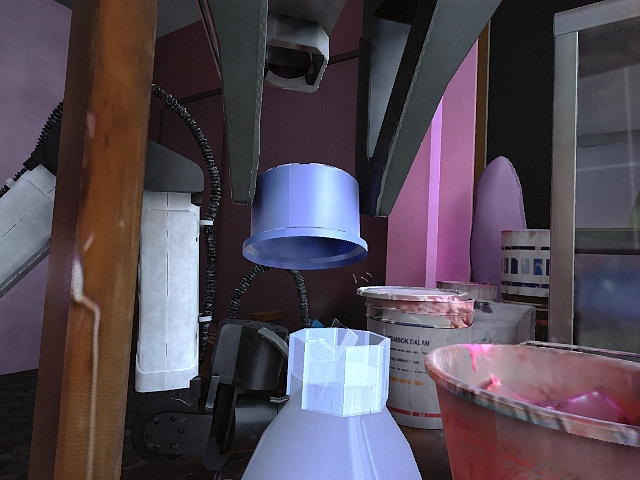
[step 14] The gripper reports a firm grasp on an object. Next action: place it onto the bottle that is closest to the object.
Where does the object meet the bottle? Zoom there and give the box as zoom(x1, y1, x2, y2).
zoom(90, 40, 430, 380)
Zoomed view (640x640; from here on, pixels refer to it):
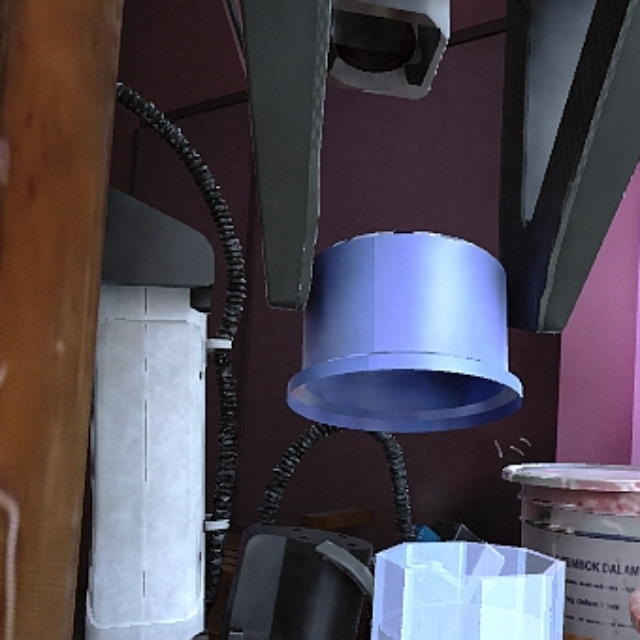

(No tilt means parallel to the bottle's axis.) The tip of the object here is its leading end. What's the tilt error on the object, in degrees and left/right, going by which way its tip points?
4° right

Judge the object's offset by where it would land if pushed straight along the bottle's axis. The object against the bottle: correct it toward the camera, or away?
away

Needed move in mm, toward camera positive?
-4.2 mm

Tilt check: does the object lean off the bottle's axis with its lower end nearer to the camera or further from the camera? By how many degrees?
15° nearer

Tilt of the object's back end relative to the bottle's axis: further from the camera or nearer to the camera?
further

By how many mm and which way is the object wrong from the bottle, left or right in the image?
10.7 mm left

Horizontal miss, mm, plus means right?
-10.7 mm
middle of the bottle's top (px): (471, 557)
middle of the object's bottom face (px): (405, 405)
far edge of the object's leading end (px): (410, 432)
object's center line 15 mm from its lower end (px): (405, 307)
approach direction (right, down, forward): [-0.05, 1.00, -0.05]
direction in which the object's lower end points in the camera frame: [0.01, 0.95, -0.30]
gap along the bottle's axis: 21.6 mm
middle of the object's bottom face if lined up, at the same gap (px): (479, 409)
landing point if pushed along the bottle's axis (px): (396, 559)
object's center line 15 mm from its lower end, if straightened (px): (411, 300)
